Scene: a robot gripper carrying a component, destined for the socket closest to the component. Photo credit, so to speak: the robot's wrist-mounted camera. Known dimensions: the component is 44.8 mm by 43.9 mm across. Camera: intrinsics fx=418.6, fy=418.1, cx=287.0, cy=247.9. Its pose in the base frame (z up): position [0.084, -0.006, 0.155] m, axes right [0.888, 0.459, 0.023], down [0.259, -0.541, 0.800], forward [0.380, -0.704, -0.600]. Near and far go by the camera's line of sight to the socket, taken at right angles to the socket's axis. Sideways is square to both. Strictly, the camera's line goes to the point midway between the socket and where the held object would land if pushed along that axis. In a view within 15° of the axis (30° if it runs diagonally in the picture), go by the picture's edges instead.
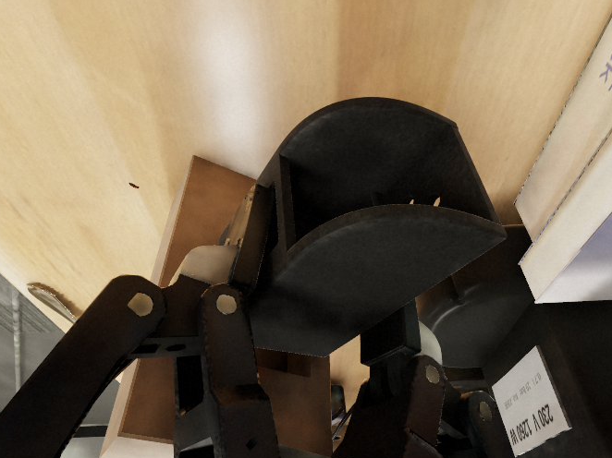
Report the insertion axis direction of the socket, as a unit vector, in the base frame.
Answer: [0.00, -1.00, 0.00]
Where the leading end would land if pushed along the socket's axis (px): (262, 305)
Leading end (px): (271, 295)

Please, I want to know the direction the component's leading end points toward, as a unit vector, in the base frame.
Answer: [-0.02, -1.00, 0.00]
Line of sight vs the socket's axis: 37°

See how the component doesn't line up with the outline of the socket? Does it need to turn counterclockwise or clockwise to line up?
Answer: clockwise
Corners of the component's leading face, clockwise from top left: (219, 235), (313, 260), (325, 358), (214, 342)

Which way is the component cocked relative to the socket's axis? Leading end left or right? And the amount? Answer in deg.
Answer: 1° left

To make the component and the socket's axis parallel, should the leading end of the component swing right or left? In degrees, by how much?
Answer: 1° right
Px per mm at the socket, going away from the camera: 2.0
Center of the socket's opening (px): (259, 308)
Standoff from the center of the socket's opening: 8.3 mm

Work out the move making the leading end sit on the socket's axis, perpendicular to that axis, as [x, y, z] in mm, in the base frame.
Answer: [-1.0, 0.0, 1.8]

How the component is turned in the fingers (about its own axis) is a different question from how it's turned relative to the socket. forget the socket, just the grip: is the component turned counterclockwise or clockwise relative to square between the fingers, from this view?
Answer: counterclockwise

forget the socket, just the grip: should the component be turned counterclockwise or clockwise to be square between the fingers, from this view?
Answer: clockwise

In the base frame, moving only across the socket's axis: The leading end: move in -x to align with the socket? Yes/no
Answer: Yes
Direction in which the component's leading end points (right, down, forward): [-0.48, 0.53, 0.70]
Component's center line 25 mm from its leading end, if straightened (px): (302, 262)

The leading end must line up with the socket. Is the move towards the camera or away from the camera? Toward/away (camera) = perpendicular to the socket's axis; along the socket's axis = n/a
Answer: Towards

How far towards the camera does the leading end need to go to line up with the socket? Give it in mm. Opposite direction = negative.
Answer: 2.0
